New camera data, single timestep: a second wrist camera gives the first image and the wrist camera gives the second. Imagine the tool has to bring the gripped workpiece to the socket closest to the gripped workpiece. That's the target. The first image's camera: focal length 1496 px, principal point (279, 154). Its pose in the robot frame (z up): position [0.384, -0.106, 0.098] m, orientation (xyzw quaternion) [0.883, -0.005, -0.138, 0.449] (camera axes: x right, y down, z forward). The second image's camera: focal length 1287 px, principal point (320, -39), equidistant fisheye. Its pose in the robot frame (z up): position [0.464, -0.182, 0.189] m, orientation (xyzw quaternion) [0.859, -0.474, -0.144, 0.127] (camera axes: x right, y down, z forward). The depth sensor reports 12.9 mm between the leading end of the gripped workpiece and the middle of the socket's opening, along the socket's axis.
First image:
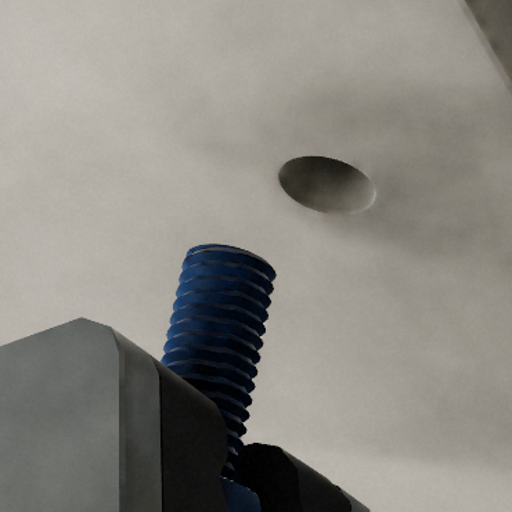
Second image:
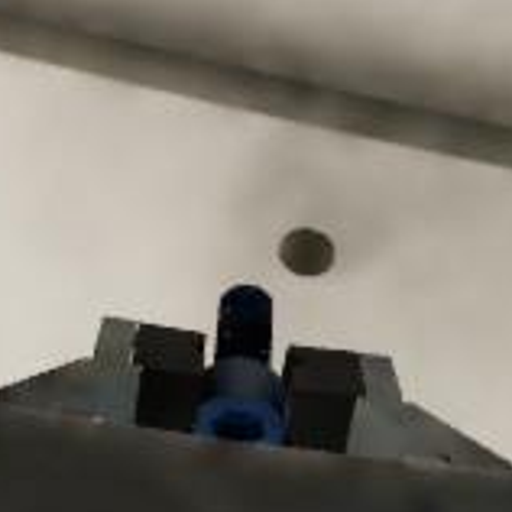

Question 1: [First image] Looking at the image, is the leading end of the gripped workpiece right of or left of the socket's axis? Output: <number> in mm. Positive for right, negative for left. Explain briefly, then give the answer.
Leading end at (230, 262), socket at (326, 187)
Gap along the axis ≈ 12.9 mm
Pushed straight in, it lands at (266, 145)
Its miss has a component of 69.0 px left
Scale that way ≈ 10.76 px/mm
Offset = 69.0 / 10.76 = 6.4 mm
Final answer: -6.4
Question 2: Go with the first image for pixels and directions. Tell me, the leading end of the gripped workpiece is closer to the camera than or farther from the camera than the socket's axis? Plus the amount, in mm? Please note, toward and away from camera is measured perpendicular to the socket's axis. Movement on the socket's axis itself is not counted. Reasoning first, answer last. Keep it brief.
The first image: leading end at (230, 262), socket at (326, 187)
The second image: leading end at (246, 303), socket at (306, 253)
Let g be the gap along the axis, d the offset away from the first image's camera, and s the offset to the right in the first image
s ≈ -6.4 mm
In the first image it looks 8.5 mm out along the axis: 0.84 g + 0.55 d + 0.01 s = 8.5
In the second image it looks -7.0 mm across the axis (right is positive): 0.81 d + 0.58 s = -7.0
Solving: g = 12.9 mm, d = -4.1 mm
Final answer: 4.1 mm closer
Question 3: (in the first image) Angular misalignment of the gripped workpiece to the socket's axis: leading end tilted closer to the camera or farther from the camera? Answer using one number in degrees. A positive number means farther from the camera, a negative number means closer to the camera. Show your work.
If it were straight, the gripped workpiece would be seen about 61° from end-on
It's seen about 66° from end-on
Its tail end leans 66 - 61 = 5° farther from the camera, so its leading end points closer to the camera
Final answer: -5
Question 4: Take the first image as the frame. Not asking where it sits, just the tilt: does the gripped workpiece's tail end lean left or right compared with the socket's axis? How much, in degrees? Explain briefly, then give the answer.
Leading end at (230, 262)
10 mm back along its center line: (208, 369)
If it were straight, that would be at (199, 362)
The difference has a component of 9.9 px right
At about 11.96 px/mm, that's 9.9 / 11.96 = 0.8 mm
Its tail end leans asin(0.8 / 10) = 5° that way, so its leading end points left
Final answer: 5° right
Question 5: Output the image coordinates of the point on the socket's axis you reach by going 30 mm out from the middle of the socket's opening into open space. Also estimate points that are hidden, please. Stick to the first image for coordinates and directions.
(246, 479)
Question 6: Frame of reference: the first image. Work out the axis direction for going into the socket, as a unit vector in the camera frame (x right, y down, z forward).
[0.24, -0.79, 0.56]
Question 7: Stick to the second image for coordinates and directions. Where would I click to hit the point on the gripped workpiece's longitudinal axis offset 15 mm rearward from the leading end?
(241, 367)
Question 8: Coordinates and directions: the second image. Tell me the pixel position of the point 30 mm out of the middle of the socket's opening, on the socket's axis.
(277, 371)
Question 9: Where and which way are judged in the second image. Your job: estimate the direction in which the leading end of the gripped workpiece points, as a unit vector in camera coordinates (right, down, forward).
[0.00, -0.37, 0.93]
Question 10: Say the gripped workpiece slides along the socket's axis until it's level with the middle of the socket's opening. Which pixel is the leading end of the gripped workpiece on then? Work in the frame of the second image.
(260, 256)
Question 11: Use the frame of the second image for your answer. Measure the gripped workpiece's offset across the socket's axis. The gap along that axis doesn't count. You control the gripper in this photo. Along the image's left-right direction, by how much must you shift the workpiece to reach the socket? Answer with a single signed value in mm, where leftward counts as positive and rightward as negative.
-7.0 mm
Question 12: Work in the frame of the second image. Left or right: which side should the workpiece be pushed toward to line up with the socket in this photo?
right
